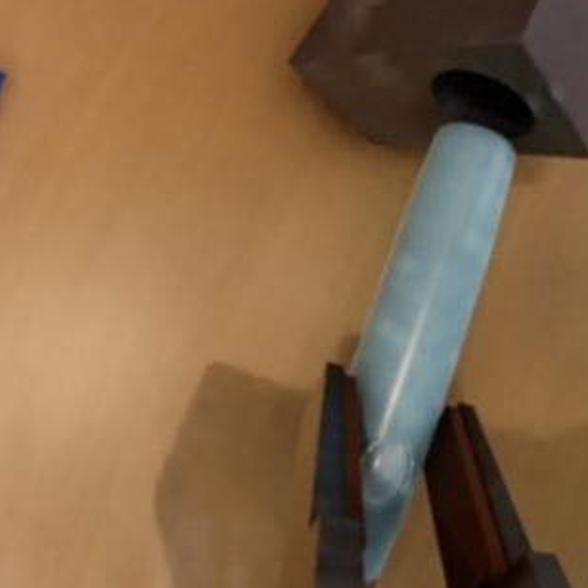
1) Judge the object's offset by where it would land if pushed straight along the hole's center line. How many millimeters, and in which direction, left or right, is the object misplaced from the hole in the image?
2.4 mm, right
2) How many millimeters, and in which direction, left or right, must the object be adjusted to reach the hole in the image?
2.4 mm, left
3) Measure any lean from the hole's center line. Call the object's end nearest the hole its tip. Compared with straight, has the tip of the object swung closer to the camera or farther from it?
closer
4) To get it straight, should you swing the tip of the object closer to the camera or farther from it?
farther
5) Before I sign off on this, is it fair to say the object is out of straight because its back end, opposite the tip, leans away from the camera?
Yes
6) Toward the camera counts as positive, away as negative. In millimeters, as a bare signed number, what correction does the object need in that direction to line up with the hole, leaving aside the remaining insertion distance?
4.9
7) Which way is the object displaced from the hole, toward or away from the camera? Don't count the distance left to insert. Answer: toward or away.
away
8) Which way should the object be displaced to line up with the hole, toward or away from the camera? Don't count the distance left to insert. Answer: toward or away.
toward
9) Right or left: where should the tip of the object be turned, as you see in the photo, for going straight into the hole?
right
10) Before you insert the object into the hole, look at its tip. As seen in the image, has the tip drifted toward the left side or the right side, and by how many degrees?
The left side, 6 degrees
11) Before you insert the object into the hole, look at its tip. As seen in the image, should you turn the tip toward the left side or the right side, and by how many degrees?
The right side, 6 degrees
